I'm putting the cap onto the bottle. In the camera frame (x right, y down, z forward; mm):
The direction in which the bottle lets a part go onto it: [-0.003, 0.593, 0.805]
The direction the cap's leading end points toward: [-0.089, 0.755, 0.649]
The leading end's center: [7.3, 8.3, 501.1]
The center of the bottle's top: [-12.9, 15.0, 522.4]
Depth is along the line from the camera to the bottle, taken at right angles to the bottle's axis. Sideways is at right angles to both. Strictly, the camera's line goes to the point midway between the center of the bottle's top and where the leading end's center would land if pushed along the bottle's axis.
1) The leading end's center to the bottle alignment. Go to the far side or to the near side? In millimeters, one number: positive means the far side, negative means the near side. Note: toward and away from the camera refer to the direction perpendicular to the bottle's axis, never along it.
7.3
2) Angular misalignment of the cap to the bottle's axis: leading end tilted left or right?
Left
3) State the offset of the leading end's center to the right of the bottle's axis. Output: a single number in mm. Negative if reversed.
20.1
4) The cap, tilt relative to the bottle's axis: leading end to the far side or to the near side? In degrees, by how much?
13° to the near side
